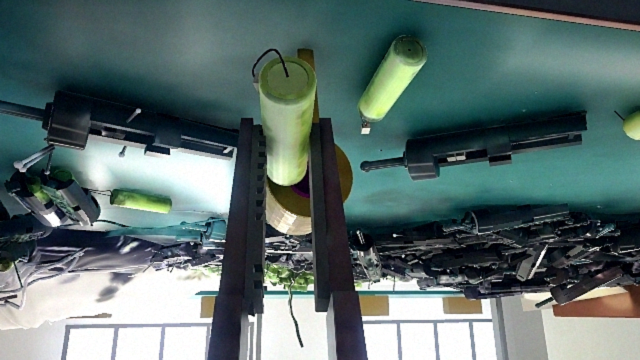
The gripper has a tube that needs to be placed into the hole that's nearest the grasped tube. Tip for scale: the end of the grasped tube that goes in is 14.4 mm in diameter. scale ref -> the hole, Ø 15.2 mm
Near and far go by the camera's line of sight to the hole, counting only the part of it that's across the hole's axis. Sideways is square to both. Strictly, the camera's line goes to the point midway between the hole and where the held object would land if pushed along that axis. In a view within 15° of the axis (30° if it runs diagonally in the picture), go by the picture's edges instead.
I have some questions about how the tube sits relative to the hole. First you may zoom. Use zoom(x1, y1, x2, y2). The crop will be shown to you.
zoom(200, 90, 380, 270)
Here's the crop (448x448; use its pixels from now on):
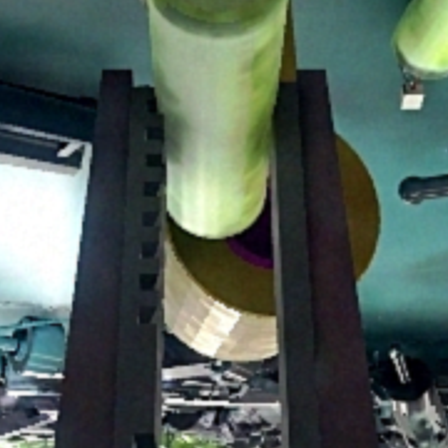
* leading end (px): (214, 195)
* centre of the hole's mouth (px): (275, 210)
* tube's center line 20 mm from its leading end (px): (215, 125)
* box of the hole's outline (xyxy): [224, 162, 324, 259]
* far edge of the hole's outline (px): (295, 167)
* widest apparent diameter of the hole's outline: 102 px
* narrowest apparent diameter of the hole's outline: 96 px
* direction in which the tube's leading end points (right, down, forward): [-0.08, 0.42, 0.91]
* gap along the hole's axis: 4.4 mm
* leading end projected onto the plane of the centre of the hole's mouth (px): (211, 204)
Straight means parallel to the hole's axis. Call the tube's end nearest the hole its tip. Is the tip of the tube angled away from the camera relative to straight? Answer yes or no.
no
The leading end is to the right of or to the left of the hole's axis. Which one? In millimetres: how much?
8.9 mm left
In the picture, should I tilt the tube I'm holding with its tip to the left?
Yes
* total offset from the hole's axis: 9.6 mm
